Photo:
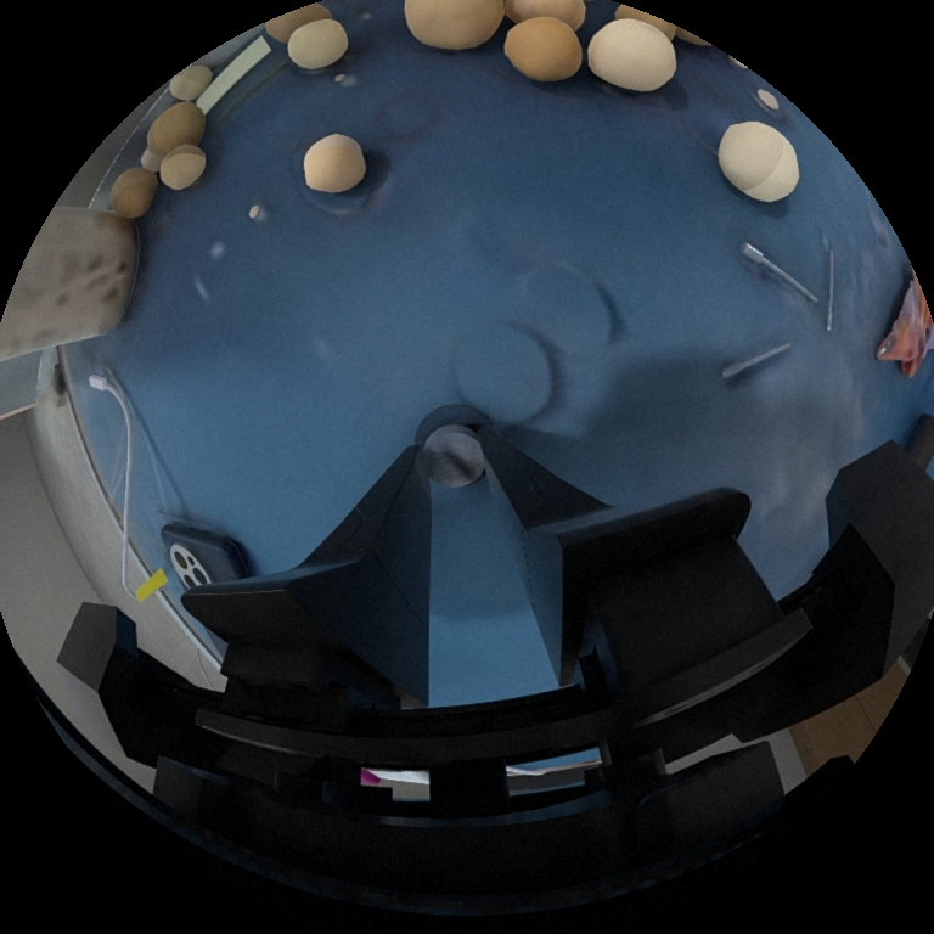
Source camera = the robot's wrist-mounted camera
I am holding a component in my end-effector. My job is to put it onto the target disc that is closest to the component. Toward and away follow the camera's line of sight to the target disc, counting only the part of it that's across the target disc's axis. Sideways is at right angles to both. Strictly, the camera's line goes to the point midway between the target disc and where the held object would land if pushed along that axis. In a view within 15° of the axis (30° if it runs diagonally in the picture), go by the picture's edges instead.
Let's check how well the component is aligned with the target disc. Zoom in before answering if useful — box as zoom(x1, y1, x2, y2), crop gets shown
zoom(390, 370, 530, 510)
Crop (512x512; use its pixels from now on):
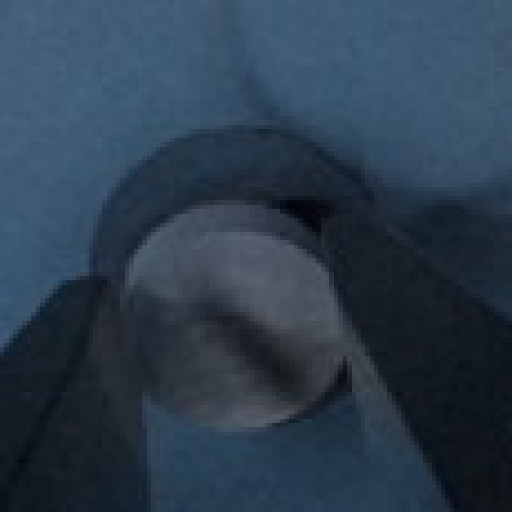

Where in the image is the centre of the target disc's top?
(239, 284)

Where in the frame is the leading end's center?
(232, 302)

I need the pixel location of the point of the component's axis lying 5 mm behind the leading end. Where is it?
(233, 330)

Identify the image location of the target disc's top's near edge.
(320, 152)

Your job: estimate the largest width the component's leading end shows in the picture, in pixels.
220 px

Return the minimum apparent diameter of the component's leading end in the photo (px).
192 px

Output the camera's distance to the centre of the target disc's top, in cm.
11.7 cm

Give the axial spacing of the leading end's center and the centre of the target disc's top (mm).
5.7 mm

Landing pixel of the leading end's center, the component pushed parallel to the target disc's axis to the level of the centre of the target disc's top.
(243, 283)

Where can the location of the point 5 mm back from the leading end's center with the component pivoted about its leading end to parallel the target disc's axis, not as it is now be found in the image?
(221, 320)

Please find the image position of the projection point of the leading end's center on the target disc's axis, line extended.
(228, 302)

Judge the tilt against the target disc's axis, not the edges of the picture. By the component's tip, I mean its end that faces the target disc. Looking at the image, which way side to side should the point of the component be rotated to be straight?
Right

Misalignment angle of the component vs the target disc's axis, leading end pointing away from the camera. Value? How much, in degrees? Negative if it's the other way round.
-3.2

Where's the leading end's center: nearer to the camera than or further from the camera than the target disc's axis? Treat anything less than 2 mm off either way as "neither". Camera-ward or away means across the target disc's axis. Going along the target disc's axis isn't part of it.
neither

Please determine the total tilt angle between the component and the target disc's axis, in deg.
15.9 degrees
